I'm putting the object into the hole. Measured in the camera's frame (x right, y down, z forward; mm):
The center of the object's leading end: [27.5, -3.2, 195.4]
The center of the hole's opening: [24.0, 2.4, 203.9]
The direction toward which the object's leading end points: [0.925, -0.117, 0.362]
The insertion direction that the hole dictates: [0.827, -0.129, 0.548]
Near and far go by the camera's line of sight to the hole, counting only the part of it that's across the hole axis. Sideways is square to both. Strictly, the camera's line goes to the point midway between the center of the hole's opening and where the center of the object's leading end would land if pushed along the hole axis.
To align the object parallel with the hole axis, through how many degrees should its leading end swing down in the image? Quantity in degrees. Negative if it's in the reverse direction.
-2
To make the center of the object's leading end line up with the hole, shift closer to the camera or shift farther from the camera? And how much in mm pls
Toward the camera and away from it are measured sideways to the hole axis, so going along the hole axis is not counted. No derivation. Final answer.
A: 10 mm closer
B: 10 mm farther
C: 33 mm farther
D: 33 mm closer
B
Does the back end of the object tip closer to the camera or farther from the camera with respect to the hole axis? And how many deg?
12° farther
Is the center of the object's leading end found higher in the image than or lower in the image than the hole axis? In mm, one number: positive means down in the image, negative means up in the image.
-5
